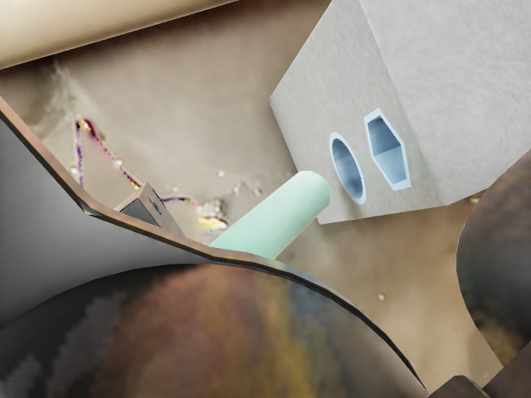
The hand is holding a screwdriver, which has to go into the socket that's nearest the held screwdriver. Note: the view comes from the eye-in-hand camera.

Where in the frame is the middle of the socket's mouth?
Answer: (346, 168)
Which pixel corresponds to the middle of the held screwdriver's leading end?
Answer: (320, 182)
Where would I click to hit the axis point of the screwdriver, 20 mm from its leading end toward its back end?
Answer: (276, 221)
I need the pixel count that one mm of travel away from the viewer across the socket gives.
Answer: 1.0
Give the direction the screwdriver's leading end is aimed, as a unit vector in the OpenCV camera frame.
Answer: [0.70, -0.59, 0.40]
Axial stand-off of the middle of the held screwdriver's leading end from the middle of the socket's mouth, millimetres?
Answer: 8.0 mm
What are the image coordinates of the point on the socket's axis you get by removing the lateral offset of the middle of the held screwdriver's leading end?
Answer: (323, 178)
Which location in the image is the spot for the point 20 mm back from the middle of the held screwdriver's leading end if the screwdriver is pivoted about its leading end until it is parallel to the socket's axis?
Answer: (262, 206)
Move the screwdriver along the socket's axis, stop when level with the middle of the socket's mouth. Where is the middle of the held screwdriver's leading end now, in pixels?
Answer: (343, 173)
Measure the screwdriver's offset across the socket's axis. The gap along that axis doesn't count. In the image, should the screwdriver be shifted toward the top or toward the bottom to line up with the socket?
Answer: Toward the top
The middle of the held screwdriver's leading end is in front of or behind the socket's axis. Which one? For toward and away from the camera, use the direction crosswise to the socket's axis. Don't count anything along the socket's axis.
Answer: Behind
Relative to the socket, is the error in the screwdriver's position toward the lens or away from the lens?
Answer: Away from the lens
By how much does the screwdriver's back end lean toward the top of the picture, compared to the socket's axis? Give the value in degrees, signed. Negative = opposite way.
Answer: -17
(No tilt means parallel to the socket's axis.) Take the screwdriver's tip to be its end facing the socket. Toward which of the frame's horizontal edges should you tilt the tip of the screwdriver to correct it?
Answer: Toward the bottom edge
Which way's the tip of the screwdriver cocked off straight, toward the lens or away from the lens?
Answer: Away
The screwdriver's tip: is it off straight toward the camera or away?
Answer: Away, by 15°.
